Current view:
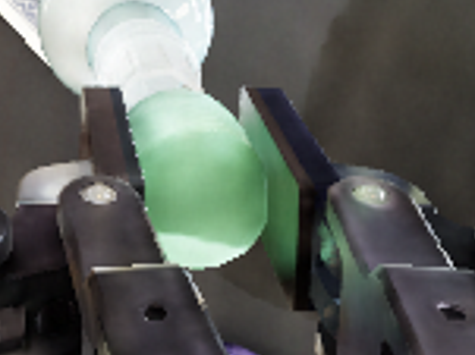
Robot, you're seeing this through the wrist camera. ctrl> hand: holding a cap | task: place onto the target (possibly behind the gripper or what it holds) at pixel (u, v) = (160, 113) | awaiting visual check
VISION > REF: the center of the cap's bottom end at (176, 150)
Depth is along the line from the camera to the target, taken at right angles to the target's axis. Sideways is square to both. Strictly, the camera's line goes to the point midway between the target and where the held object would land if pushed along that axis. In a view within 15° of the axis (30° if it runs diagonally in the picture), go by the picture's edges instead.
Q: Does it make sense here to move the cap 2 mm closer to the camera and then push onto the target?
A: Not yet. Swing the cap's tail end 3° farther from the camera, pivoting on its leading end. Then make that move, and slide it straight on.
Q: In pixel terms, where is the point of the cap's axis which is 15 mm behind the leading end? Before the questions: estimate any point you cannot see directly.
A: (190, 182)
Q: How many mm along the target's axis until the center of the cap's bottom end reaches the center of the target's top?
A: 14 mm
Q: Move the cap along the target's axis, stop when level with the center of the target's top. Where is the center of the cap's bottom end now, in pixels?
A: (164, 121)
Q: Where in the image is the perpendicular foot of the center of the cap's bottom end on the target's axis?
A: (171, 141)
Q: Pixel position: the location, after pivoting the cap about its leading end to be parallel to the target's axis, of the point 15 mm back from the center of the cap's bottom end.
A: (190, 186)
